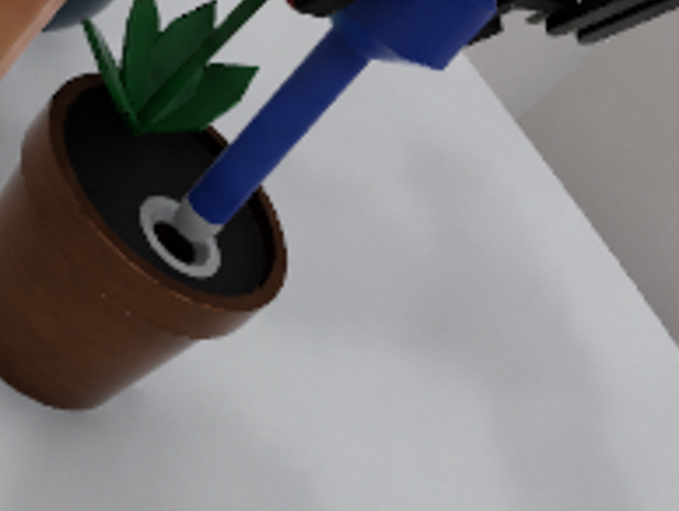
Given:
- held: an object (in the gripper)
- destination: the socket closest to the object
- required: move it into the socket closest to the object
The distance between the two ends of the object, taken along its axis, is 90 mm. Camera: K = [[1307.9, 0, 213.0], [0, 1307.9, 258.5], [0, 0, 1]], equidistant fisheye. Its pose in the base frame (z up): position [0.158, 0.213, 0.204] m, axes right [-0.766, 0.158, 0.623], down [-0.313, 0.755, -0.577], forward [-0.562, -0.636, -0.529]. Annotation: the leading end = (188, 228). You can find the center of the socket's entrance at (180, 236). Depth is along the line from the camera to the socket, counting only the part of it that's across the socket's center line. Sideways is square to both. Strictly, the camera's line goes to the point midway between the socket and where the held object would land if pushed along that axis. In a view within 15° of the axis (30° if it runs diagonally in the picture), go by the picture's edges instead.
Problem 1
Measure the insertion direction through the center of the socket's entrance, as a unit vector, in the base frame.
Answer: [0.00, 0.00, -1.00]

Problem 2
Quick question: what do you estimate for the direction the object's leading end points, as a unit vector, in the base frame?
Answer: [-0.04, 0.08, -1.00]

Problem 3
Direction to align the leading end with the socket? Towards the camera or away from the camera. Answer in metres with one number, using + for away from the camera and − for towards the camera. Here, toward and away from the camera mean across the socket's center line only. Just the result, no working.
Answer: 0.0002

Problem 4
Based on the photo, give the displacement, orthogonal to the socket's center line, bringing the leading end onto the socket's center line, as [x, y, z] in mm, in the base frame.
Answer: [-0.2, -0.2, 0.0]
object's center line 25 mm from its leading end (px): (257, 150)
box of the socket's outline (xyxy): [153, 209, 207, 264]
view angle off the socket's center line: 57.7°
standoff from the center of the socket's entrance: 0.0031 m
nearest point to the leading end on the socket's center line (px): (189, 228)
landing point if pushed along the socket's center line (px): (180, 236)
